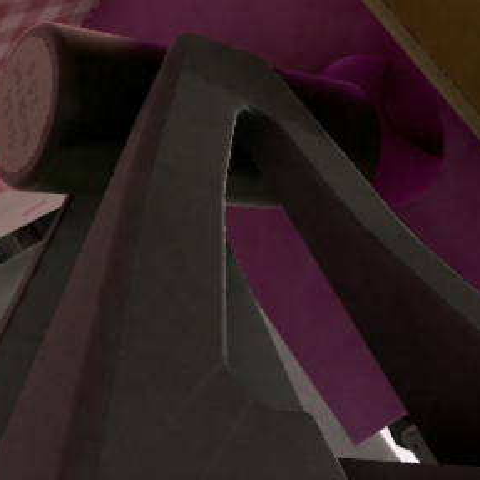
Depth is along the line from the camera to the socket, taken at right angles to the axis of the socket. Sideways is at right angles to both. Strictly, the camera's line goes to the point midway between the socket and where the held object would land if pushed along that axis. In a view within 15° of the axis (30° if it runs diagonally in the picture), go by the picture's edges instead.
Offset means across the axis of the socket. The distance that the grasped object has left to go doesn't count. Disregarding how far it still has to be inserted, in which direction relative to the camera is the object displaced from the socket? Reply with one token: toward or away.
away
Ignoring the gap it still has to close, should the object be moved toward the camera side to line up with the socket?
Yes
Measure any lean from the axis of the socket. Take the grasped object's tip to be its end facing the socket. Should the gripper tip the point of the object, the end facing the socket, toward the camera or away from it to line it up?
Away from it
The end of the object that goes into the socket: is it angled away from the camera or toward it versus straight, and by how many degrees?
Toward the camera, 5°
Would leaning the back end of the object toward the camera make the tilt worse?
No
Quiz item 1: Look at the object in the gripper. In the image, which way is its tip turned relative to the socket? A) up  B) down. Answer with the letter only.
B
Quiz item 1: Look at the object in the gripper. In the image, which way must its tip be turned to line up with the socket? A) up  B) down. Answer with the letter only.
A
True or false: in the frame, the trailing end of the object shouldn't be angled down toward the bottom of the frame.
False
